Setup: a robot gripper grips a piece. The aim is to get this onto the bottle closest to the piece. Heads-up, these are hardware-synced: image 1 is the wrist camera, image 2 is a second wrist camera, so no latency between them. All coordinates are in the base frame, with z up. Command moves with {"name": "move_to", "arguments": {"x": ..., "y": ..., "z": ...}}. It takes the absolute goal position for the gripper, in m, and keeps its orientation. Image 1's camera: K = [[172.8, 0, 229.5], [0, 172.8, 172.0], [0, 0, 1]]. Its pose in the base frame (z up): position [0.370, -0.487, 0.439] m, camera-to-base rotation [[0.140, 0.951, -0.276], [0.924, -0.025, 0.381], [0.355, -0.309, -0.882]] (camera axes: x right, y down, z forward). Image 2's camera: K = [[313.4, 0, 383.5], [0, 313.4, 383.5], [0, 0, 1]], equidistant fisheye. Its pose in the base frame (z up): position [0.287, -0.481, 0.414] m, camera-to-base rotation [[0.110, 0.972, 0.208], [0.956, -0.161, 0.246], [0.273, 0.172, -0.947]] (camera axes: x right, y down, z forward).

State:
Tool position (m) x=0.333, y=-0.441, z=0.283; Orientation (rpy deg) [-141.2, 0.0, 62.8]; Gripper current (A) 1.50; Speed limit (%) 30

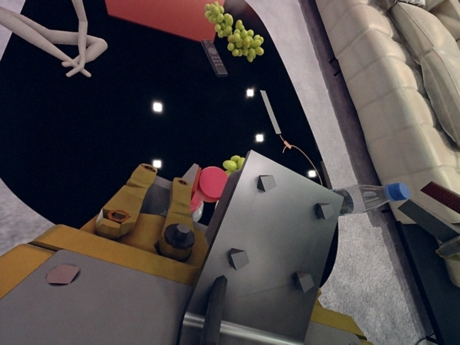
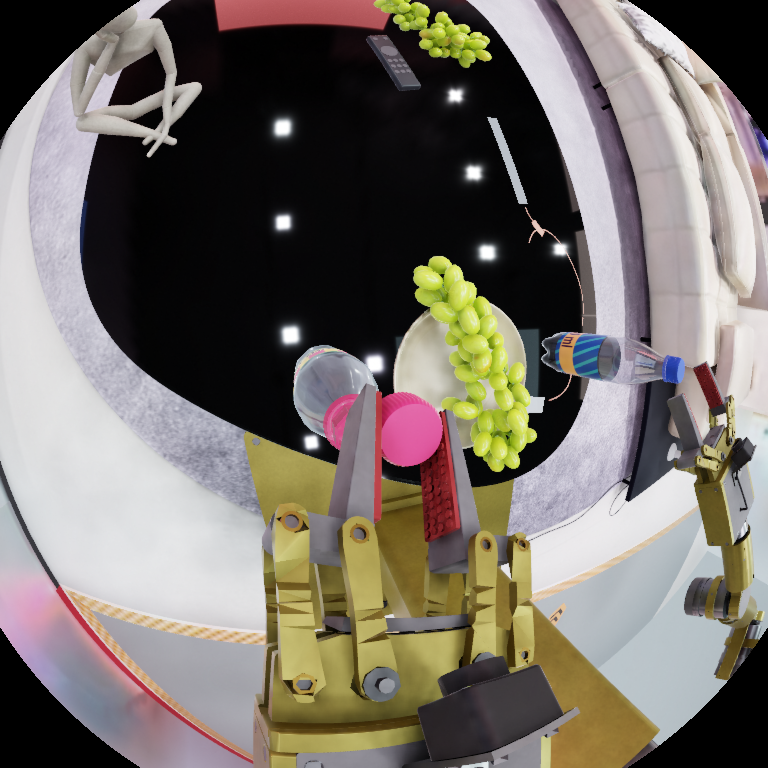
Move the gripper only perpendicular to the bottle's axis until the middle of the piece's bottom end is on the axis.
{"name": "move_to", "arguments": {"x": 0.337, "y": -0.458, "z": 0.283}}
